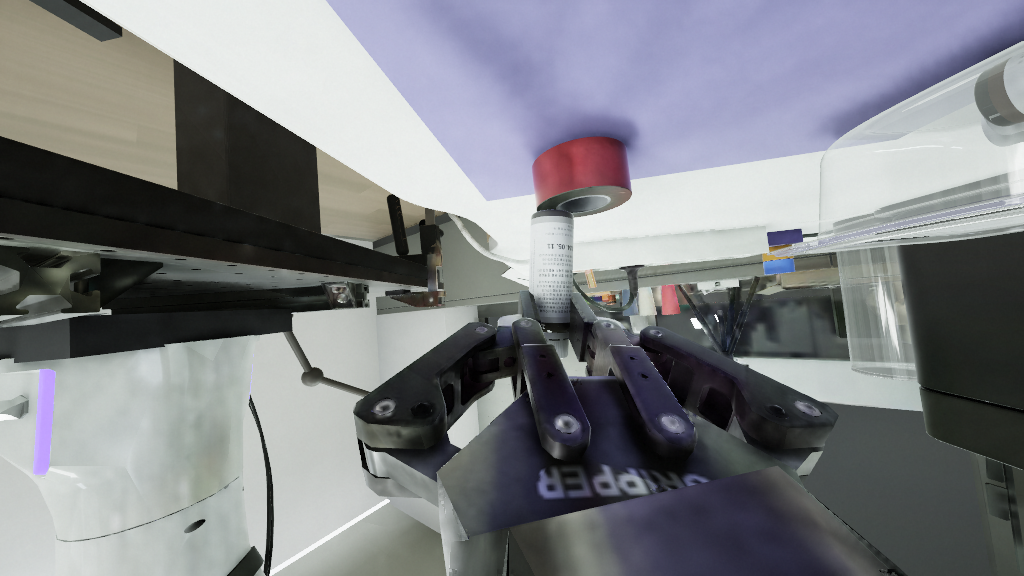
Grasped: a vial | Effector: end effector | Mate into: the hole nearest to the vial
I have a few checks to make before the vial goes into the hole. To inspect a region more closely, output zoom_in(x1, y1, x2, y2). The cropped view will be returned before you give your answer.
zoom_in(470, 160, 670, 360)
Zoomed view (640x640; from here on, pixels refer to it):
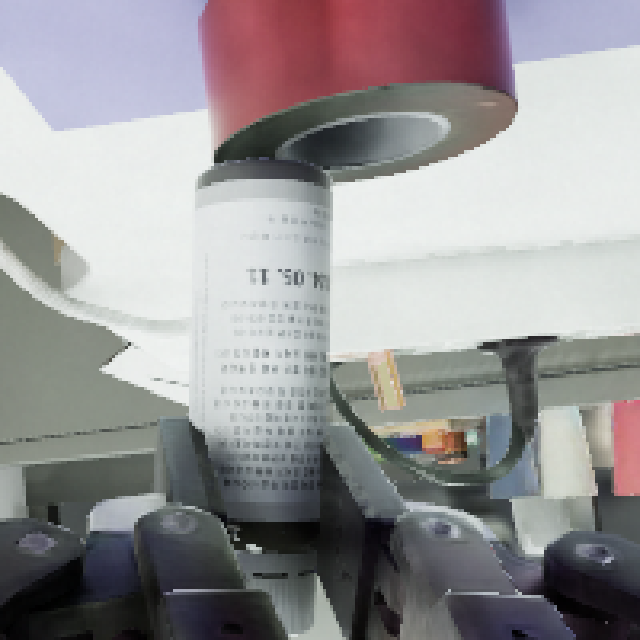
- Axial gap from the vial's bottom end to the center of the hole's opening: 4.0 mm
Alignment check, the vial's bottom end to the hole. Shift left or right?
Right
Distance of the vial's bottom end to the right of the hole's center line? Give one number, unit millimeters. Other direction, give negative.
-17.2
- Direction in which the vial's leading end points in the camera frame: [0.03, -1.00, 0.02]
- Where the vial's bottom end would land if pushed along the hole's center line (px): (261, 152)
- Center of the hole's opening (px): (361, 144)
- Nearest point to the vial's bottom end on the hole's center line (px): (363, 166)
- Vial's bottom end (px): (263, 174)
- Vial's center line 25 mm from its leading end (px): (259, 318)
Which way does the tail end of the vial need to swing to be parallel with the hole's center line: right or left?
Right
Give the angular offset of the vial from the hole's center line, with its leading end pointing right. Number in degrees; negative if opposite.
7.1
